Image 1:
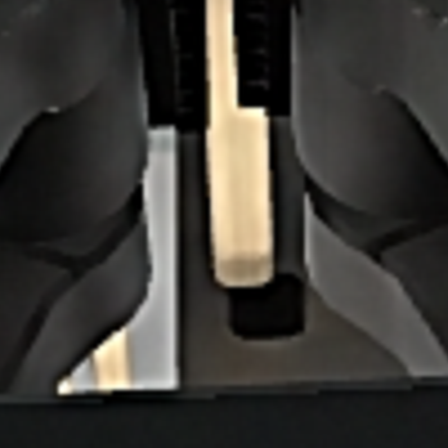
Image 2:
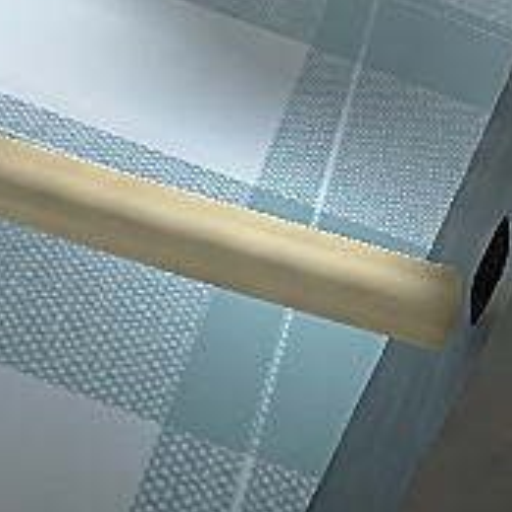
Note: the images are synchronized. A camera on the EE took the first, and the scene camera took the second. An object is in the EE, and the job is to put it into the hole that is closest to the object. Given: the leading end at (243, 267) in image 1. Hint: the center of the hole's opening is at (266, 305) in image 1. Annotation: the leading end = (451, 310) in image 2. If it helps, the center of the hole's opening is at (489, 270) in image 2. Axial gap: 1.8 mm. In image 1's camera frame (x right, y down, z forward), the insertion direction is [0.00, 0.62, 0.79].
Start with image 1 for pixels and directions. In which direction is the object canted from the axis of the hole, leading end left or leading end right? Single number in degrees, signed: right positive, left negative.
1
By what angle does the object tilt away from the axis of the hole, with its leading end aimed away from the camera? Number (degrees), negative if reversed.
-3
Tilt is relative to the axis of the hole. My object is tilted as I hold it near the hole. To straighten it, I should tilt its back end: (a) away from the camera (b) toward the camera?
b
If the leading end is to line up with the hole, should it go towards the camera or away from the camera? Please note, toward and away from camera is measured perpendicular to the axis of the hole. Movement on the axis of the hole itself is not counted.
Towards
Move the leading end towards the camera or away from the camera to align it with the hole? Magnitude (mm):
Towards, 3.3 mm
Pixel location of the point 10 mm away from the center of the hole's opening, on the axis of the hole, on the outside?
(266, 244)
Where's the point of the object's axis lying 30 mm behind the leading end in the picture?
(232, 47)
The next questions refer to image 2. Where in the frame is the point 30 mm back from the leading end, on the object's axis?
(88, 204)
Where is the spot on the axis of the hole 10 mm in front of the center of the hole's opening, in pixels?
(372, 229)
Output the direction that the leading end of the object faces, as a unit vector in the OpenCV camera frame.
[0.96, 0.28, 0.01]
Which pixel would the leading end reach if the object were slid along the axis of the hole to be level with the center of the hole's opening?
(472, 318)
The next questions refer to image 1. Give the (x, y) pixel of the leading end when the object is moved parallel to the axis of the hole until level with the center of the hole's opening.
(243, 278)
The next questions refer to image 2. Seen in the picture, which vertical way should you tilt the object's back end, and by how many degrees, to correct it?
Up, 3°
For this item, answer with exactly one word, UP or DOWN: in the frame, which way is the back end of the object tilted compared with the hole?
DOWN
